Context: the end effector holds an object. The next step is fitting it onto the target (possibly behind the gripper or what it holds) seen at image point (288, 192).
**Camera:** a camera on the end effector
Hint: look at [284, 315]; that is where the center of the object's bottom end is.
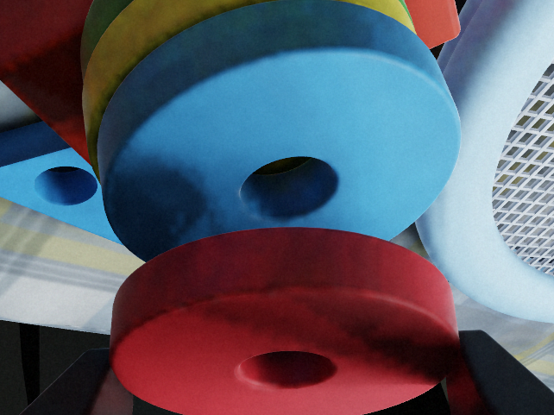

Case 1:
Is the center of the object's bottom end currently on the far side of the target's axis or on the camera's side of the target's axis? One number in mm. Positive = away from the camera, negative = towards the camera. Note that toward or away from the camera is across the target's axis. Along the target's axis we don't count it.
+13
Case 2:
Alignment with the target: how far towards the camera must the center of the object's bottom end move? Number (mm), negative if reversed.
+13
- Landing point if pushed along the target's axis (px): [269, 255]
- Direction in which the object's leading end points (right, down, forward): [-0.04, -0.89, 0.45]
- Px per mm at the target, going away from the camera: 4.9
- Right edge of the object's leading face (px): [452, 301]
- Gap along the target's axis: 10 mm
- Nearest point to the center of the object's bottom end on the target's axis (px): [306, 256]
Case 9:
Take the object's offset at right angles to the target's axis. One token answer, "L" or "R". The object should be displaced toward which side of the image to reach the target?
R
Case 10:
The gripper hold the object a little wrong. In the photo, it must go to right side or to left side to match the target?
Right side
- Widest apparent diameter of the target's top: 367 px
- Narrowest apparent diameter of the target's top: 224 px
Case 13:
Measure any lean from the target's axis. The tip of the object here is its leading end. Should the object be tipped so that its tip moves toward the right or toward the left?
Its tip should move toward the left.
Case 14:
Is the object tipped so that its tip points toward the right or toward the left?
Its tip points toward the right.
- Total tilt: 11°
